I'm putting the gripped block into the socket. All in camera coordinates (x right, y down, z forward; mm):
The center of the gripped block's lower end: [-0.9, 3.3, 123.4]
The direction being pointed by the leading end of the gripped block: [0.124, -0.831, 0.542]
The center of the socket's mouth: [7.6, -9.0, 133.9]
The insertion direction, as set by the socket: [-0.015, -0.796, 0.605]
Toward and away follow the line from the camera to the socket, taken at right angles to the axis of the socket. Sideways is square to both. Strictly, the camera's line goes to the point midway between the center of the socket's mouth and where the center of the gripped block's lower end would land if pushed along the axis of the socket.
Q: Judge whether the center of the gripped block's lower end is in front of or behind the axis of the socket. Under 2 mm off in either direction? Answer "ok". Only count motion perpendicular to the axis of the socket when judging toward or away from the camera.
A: ok
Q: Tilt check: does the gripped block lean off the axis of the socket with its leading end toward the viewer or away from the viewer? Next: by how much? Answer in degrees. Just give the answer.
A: 3.8° toward
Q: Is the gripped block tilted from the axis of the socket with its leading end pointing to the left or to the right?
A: right
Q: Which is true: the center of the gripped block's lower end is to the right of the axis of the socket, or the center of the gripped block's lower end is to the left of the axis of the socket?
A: left
